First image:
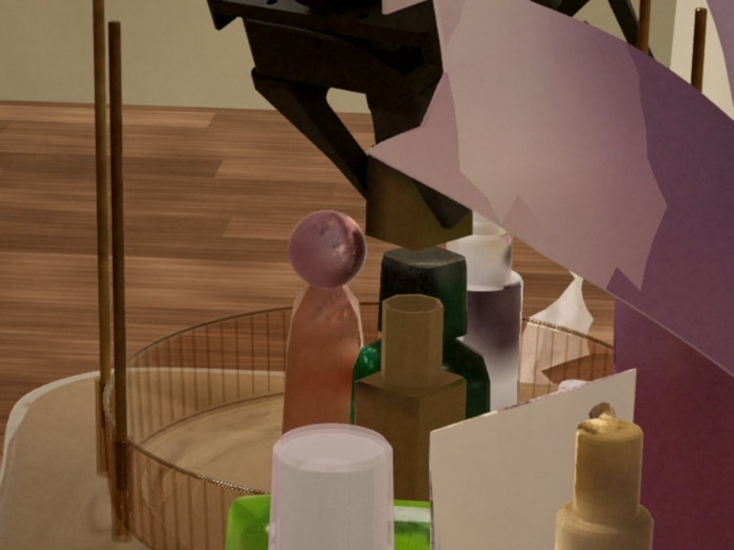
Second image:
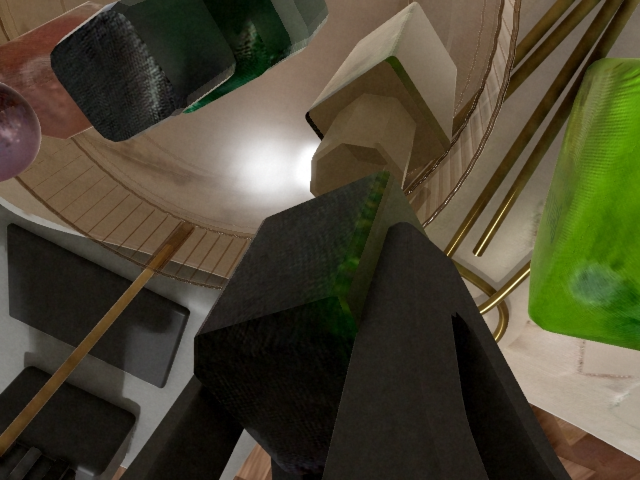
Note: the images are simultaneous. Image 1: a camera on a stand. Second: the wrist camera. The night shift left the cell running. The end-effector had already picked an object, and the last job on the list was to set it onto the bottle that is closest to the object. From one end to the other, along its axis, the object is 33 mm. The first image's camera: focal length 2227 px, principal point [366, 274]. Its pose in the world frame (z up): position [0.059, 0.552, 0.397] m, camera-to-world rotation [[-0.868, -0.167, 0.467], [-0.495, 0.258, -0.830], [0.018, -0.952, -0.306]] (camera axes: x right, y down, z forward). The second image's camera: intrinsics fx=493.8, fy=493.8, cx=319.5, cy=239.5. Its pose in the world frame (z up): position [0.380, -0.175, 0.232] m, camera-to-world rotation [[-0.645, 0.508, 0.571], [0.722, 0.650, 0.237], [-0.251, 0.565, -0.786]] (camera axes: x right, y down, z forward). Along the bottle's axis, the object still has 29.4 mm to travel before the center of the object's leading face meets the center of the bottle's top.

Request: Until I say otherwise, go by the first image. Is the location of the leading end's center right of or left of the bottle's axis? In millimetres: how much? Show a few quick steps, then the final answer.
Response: Leading end at [419, 234], bottle at [413, 303]
Gap along the axis ≈ 29.4 mm
Pushed straight on, it lands at [417, 309]
Its miss has a component of 4.2 px right
Scale that way ≈ 2.66 px/mm
Offset = 4.2 / 2.66 = 1.6 mm
Answer: right, 1.6 mm
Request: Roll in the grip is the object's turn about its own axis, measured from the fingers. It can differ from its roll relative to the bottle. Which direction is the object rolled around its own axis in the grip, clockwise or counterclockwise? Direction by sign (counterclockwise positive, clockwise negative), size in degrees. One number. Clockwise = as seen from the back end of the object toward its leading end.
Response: -8
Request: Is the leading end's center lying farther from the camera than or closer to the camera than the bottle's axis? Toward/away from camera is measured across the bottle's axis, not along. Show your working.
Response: The first image: leading end at [419, 234], bottle at [413, 303]
The second image: leading end at [361, 262], bottle at [355, 182]
Let g be the gap along the axis, d the offset away from the first image's camera, and s the offset to the right in the first image
s ≈ 1.6 mm
In the first image it looks 25.7 mm out along the axis: 0.95 g + 0.32 d = 25.7
In the second image it looks 6.7 mm across the axis (right is positive): -1.0 d - 0.06 s = 6.7
Solving: g = 29.3 mm, d = -6.8 mm
Answer: closer
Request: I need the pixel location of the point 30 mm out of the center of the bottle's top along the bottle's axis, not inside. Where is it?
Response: [414, 227]
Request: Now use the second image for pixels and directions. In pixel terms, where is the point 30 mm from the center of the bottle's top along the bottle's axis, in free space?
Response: [324, 257]
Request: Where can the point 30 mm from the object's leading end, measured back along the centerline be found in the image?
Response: [322, 393]
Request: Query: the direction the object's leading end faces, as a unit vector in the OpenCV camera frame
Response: [0.24, -0.58, 0.78]
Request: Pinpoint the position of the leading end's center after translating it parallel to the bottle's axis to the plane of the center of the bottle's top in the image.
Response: [384, 186]
